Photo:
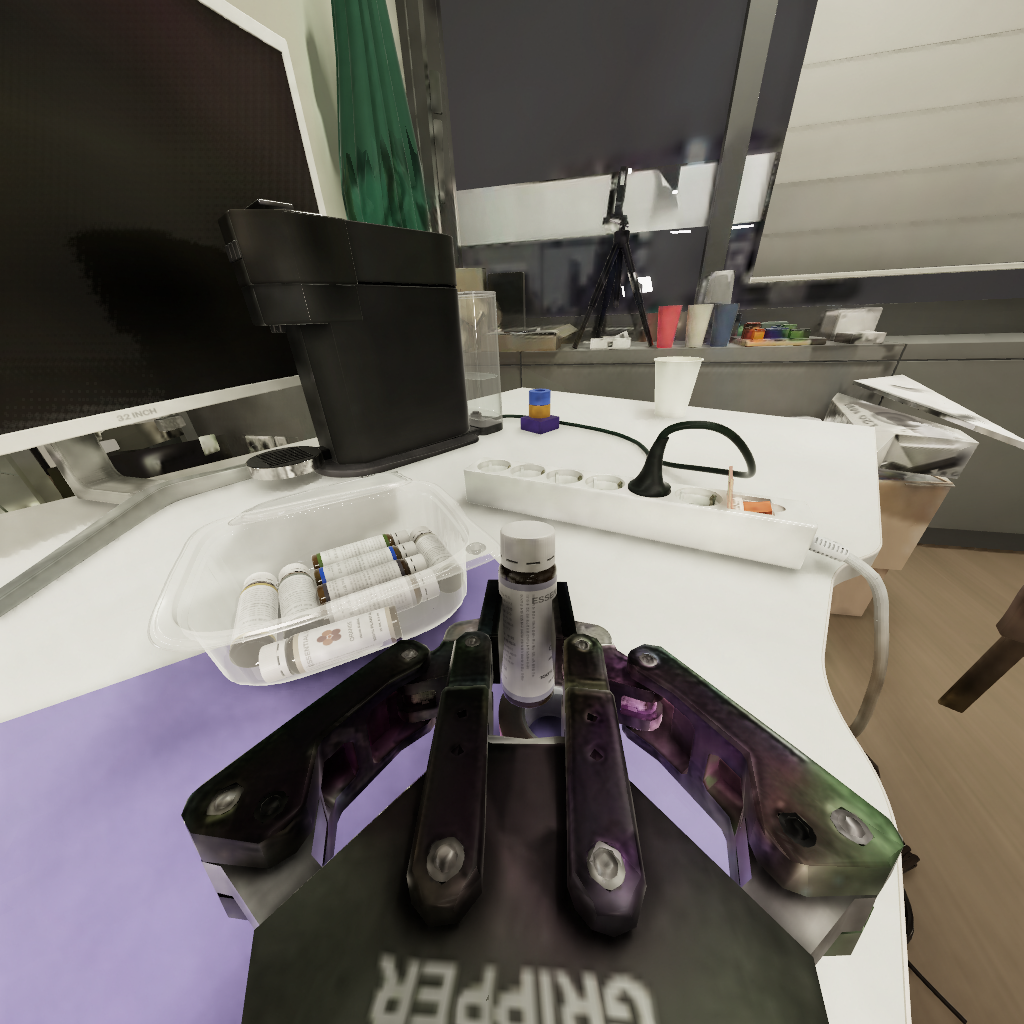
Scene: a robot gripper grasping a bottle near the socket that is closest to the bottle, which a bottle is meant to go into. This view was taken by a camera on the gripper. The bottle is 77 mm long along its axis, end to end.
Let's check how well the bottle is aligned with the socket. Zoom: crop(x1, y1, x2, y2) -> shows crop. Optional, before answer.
crop(400, 520, 700, 820)
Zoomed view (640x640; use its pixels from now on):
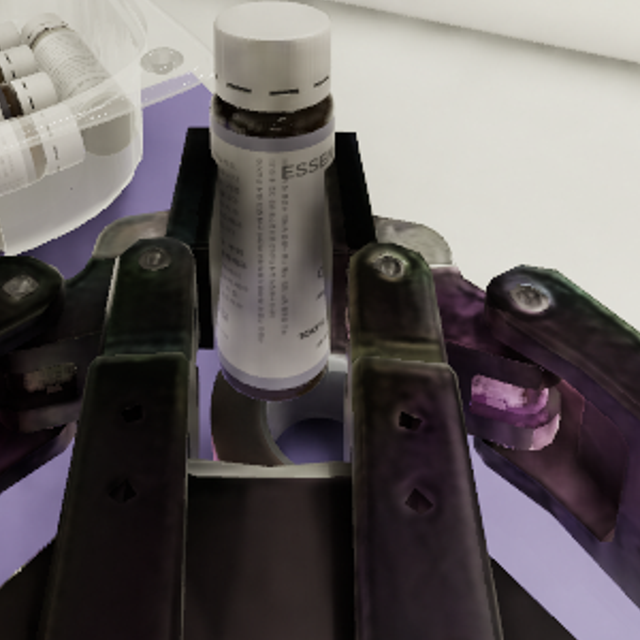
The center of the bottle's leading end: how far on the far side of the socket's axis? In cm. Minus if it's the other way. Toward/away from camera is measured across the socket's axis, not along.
0.0
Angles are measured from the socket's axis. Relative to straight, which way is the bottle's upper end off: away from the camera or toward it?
Its upper end is off away from the camera.
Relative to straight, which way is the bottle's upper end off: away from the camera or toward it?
Its upper end is off away from the camera.
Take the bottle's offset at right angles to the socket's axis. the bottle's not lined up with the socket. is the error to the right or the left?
to the left
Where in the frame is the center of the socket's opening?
(327, 410)
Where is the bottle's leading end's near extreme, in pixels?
(270, 405)
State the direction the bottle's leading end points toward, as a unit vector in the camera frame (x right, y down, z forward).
[0.02, 0.95, 0.30]
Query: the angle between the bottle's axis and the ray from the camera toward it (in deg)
46.1 degrees
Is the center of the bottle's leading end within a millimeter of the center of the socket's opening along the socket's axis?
No
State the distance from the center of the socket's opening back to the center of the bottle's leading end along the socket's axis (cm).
1.6 cm
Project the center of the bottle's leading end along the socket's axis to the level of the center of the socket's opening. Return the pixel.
(273, 405)
